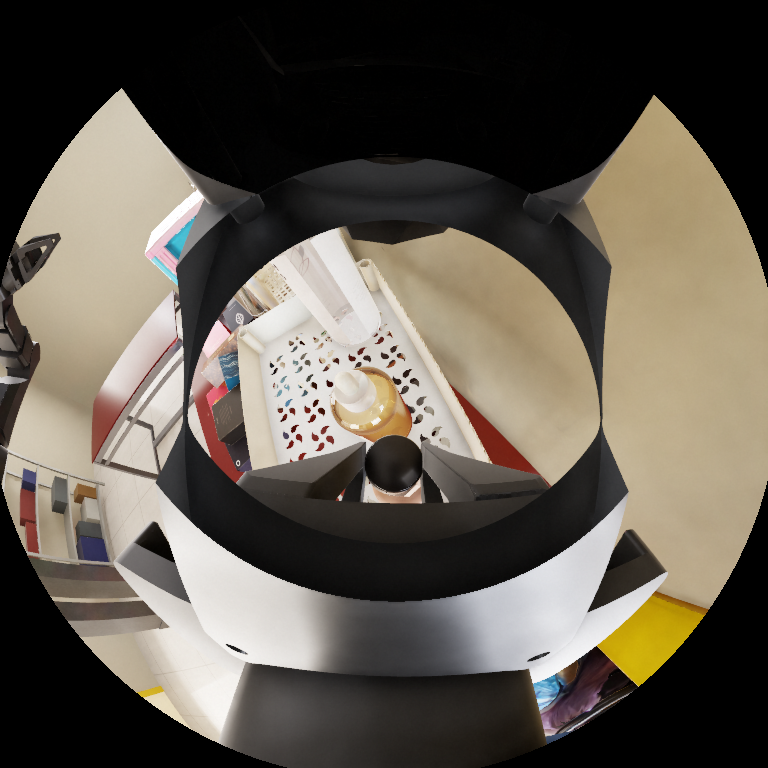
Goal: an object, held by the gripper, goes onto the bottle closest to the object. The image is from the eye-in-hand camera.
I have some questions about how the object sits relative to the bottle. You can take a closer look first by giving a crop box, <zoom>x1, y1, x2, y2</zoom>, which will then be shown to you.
<zoom>350, 430, 450, 530</zoom>
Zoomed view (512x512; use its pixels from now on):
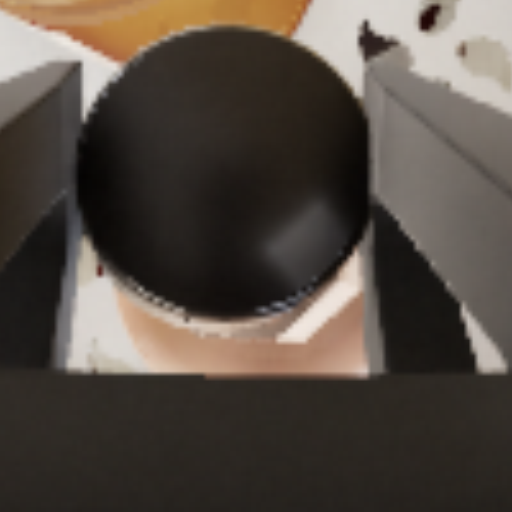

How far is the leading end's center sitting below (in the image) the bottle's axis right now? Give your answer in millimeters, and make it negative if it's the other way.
-4

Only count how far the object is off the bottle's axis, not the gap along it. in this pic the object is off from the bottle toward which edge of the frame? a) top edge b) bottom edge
a

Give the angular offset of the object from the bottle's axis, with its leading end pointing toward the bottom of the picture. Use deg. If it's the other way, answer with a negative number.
0

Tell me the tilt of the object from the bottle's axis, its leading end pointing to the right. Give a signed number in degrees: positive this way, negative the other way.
-13

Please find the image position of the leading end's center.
(216, 198)

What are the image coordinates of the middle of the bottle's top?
(240, 238)

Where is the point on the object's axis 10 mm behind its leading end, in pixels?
(215, 186)

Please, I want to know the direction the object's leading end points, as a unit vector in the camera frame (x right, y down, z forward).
[0.03, 0.41, 0.91]

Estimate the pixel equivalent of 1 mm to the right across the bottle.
9.8

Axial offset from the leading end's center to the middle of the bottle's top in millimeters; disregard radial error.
Hard to tell when looking along the axis: about 0 to 10 mm. A look from the side would settle it.

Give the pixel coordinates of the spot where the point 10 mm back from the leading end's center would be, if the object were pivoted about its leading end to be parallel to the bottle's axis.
(192, 187)

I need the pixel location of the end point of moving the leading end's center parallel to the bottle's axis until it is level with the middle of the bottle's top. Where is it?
(224, 202)
